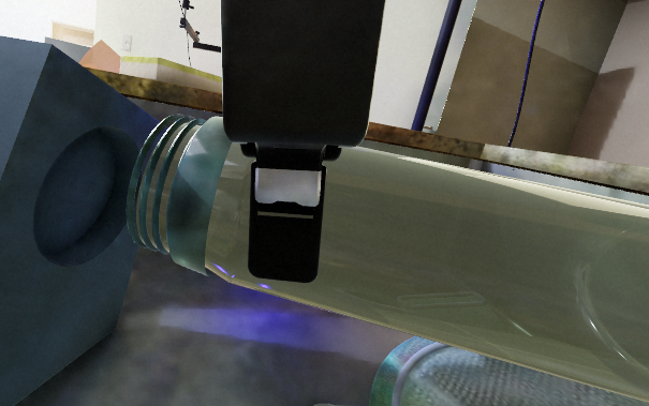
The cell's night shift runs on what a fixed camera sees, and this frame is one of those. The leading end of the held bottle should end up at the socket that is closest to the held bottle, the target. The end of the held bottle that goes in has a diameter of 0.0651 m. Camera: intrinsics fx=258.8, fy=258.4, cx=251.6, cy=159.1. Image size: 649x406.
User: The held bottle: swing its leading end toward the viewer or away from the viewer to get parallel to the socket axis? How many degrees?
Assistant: 0°
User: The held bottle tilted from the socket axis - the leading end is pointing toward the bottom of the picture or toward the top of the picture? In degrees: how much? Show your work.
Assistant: Leading end at x=167, y=179
50 mm back along its center line: x=271, y=204
If it were straight, that would be at x=271, y=203
The difference has a component of 1.0 px toward the bottom of the picture
At about 2.26 px/mm, that's 1.0 / 2.26 = 0.4 mm
Its back end leans asin(0.4 / 50) = 0° that way
Answer: 0°
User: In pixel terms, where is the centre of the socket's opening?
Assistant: x=101, y=194
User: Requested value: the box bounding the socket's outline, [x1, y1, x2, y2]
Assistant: [33, 126, 141, 266]
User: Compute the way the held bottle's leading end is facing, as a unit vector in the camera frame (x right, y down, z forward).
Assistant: [-0.97, -0.21, 0.13]
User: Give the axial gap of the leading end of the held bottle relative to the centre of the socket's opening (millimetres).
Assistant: 30.3 mm
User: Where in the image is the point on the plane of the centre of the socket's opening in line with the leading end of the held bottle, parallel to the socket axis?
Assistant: x=109, y=166
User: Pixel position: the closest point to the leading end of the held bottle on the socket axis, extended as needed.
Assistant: x=159, y=209
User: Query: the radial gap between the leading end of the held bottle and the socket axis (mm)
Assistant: 14.0 mm
